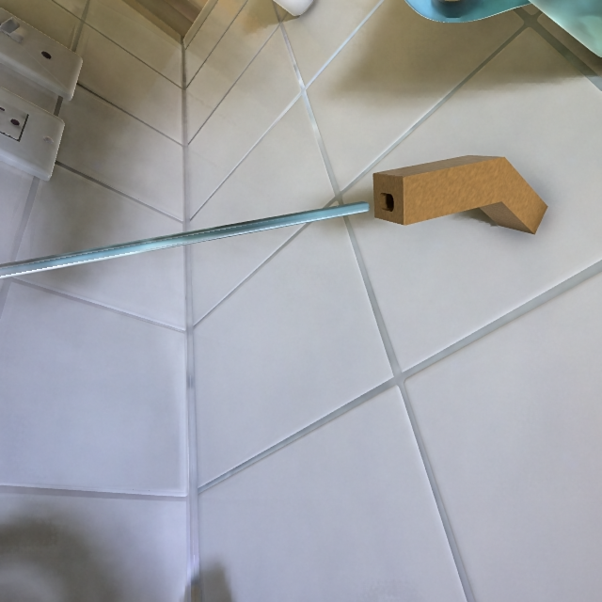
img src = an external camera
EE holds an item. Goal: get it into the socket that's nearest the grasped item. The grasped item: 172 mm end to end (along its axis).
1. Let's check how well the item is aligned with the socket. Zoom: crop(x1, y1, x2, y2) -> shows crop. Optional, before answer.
crop(310, 120, 450, 260)
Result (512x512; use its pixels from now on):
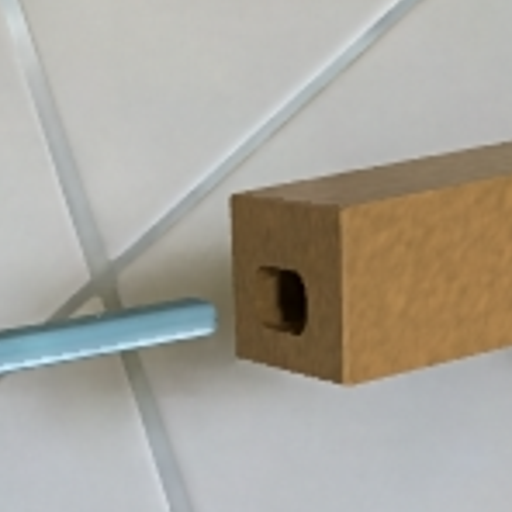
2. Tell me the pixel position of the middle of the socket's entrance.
(280, 300)
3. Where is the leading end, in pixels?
(201, 315)
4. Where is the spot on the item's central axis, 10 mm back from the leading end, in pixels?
(87, 336)
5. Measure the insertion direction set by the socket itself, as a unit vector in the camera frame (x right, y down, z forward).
[0.89, -0.26, 0.37]
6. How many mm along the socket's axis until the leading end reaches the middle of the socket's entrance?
7.5 mm
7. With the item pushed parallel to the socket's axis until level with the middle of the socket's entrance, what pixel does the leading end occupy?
(280, 298)
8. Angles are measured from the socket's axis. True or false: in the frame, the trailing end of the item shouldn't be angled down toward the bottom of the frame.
False
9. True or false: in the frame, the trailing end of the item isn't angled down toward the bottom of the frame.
True
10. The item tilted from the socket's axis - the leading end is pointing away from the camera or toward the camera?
Toward
